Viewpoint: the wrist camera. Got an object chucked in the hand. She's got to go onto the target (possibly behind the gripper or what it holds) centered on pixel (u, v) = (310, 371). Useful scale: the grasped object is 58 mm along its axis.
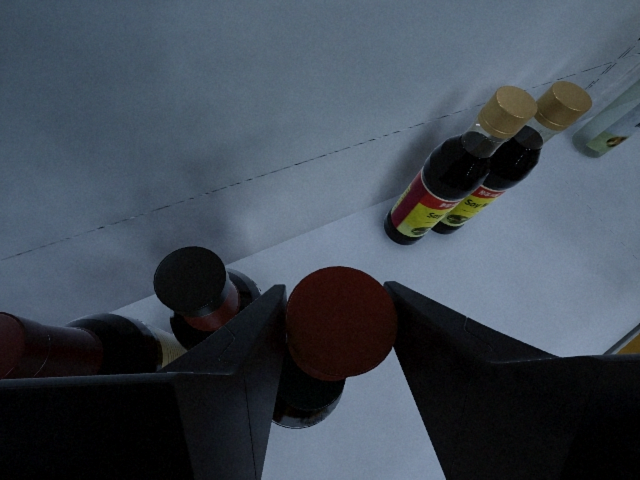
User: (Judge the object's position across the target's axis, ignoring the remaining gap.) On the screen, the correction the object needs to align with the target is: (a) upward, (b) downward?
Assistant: (b) downward
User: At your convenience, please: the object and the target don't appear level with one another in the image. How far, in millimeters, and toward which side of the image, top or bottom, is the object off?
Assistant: Toward the top, 15 mm
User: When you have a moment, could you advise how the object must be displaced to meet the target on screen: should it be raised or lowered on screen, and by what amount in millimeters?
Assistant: Lowered, 15 mm
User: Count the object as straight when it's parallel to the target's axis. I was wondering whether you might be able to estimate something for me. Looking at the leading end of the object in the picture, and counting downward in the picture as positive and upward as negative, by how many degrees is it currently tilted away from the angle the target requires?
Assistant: -2°
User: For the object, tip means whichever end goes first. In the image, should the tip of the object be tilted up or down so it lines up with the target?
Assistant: down
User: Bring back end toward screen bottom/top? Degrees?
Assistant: Toward screen top, 2°
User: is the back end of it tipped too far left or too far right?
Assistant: left
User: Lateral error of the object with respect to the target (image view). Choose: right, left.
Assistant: Right
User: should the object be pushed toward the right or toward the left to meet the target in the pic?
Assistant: toward the left
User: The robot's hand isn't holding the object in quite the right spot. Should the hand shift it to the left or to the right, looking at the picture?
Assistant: It should shift it to the left.
